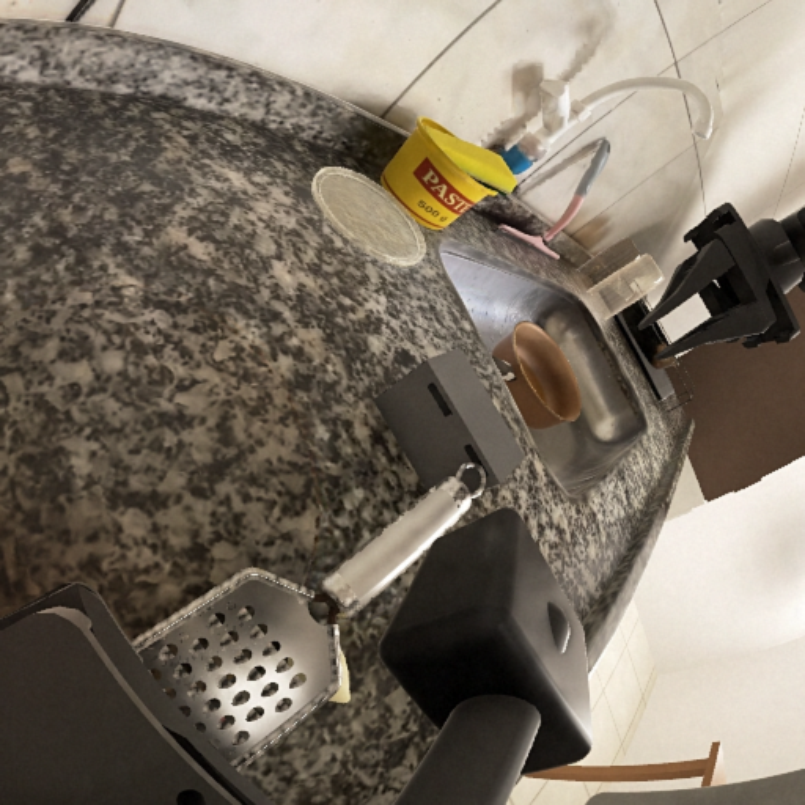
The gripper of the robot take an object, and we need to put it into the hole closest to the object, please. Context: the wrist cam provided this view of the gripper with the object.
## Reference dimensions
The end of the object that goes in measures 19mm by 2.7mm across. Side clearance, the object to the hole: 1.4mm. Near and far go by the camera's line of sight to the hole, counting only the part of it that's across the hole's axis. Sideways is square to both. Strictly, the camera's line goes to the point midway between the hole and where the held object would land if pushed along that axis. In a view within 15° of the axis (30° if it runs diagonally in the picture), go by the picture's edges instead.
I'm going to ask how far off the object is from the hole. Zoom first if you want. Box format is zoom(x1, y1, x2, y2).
zoom(400, 410, 560, 570)
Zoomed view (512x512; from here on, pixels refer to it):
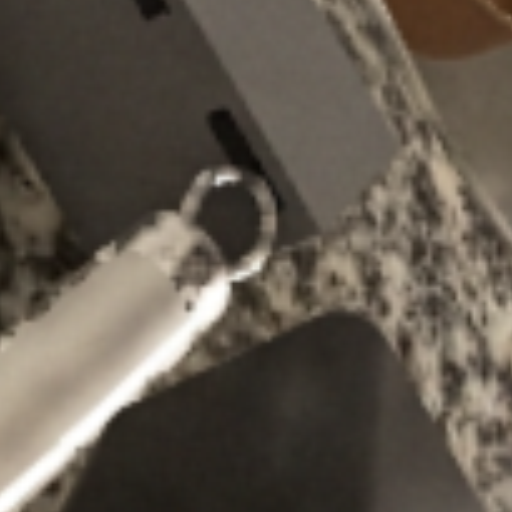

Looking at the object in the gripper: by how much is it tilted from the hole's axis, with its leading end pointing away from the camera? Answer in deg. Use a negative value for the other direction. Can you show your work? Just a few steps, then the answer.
If it were straight, the object would be seen about 36° from end-on
It's seen about 44° from end-on
Its tail end leans 44 - 36 = 8° away from the camera, so its leading end points toward the camera
=> -8

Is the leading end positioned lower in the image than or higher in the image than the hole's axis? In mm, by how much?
lower, 5.7 mm

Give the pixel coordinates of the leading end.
(266, 187)

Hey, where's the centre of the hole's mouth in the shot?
(245, 162)

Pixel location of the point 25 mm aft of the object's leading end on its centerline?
(187, 261)

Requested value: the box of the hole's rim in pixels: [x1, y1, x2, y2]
[206, 107, 283, 216]

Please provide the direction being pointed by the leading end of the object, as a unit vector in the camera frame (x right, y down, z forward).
[0.64, -0.37, 0.67]

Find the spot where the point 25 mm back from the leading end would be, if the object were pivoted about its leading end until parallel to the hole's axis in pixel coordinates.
(198, 249)

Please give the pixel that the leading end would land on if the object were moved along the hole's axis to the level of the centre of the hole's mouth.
(266, 186)

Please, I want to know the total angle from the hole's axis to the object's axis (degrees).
8°
